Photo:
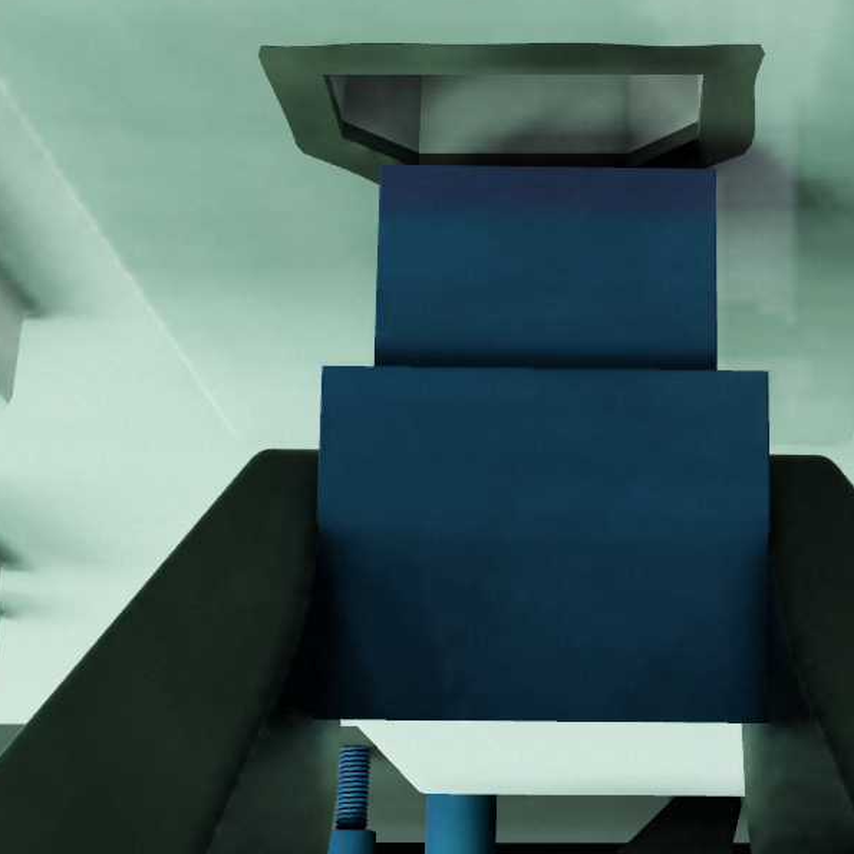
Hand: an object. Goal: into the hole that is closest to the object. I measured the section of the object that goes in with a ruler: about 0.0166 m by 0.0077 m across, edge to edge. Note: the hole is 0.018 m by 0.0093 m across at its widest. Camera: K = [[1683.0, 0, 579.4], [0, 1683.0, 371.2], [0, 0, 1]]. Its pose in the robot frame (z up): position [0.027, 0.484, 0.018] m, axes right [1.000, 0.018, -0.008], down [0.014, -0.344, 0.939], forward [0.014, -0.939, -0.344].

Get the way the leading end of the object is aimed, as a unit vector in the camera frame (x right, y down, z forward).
[0.01, -0.98, 0.18]
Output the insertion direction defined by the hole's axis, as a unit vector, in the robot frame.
[0.00, 0.00, -1.00]
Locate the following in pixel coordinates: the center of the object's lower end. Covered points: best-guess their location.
[548, 189]
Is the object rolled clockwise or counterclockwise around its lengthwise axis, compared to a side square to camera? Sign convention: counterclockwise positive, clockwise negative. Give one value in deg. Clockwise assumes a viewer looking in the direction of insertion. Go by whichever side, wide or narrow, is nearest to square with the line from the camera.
0
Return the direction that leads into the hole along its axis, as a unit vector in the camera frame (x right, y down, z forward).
[0.01, -0.94, 0.34]
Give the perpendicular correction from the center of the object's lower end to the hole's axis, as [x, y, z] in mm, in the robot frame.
[-1.7, 2.0, 0.0]
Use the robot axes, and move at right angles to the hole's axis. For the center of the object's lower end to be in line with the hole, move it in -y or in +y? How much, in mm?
+y, 2.0 mm
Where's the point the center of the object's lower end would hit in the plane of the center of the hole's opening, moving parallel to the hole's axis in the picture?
[549, 143]
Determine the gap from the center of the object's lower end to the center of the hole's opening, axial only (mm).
2.7 mm
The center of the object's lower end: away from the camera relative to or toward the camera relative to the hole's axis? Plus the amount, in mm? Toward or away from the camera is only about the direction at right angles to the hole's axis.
away, 1.9 mm
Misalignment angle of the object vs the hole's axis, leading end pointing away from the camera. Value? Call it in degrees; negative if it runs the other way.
-10
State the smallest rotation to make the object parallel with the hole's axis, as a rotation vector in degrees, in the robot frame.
[-10, 0, 0]
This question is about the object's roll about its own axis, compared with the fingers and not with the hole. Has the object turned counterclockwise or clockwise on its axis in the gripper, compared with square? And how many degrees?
0 deg
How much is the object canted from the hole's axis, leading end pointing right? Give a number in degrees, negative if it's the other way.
0
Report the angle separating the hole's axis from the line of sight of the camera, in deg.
62 deg
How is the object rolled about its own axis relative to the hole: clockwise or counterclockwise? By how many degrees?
0 deg
